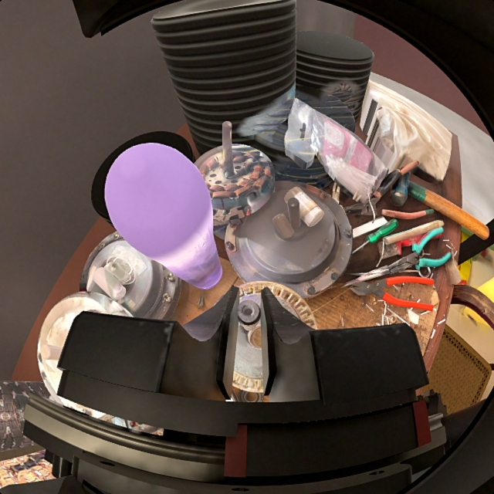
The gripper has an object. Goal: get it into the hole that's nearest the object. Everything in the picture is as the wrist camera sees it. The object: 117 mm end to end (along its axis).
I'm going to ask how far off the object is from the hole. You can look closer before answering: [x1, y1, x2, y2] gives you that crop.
[190, 270, 290, 370]
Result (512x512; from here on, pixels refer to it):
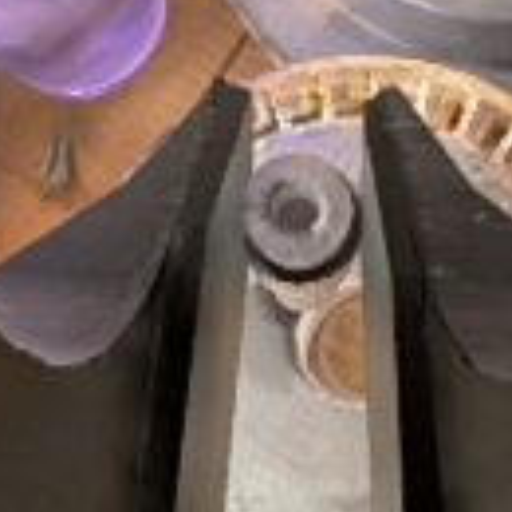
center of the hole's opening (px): (358, 340)
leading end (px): (305, 277)
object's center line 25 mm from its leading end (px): (304, 268)
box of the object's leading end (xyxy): [269, 242, 340, 312]
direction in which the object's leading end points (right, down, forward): [0.02, 0.38, 0.93]

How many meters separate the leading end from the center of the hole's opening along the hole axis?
Can't tell exactly from nearly end-on: about 0.0020 to 0.0300 m. A look from the side would help.
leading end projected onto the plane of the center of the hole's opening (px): (313, 284)
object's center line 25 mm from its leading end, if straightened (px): (292, 266)
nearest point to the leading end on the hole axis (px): (353, 338)

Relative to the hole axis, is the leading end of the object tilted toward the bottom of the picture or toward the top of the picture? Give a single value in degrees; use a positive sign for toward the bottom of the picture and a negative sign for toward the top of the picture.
-1

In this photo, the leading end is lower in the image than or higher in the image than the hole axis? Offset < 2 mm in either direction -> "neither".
higher

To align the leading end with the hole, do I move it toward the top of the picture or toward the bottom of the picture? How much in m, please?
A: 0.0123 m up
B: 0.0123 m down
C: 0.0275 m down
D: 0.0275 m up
B

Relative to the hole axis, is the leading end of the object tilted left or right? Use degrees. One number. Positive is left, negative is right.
+5

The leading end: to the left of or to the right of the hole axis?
left

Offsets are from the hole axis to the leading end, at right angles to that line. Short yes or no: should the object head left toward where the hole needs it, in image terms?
No
